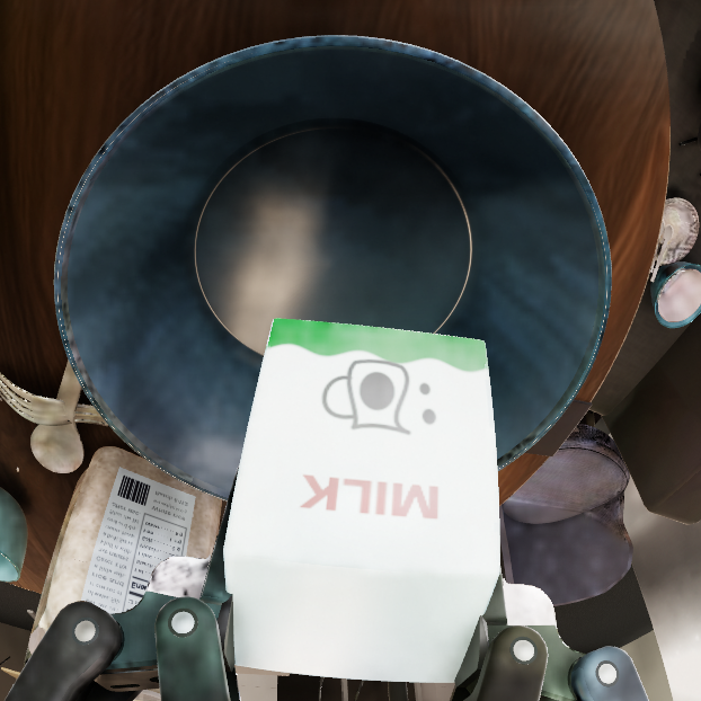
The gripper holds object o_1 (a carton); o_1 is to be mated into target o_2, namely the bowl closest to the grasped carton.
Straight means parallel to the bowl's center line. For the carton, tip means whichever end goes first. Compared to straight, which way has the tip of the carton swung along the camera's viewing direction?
Toward the camera
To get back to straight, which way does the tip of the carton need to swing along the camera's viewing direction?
Away from the camera
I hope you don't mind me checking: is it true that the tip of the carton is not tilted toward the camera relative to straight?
No
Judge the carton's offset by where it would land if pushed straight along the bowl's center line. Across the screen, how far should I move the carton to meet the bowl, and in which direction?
9 mm to the left
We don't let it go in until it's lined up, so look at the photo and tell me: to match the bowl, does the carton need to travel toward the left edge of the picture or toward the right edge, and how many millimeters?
Toward the left edge, 9 mm
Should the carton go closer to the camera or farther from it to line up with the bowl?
Closer
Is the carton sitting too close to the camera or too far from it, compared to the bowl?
Too far
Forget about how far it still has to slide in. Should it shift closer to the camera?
Yes
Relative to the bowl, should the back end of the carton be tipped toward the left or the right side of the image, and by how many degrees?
Toward the right side, 9 degrees
